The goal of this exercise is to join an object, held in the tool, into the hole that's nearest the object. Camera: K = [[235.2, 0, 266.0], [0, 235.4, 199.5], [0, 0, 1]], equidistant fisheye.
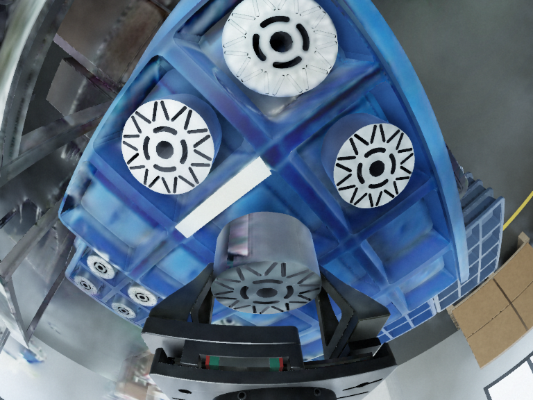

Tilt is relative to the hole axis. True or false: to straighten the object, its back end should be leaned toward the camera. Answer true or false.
true
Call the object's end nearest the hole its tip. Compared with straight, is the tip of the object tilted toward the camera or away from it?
The tip is tilted 8° toward the camera.
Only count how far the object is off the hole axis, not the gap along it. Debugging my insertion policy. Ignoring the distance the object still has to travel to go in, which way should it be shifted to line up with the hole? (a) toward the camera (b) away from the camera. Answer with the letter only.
b
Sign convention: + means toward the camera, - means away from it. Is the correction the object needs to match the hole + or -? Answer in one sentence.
The correction is -.
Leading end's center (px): [264, 247]
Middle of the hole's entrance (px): [268, 241]
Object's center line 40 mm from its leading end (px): [266, 292]
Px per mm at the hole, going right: 1.1
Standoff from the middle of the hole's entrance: 29.5 mm
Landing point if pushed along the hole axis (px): [263, 224]
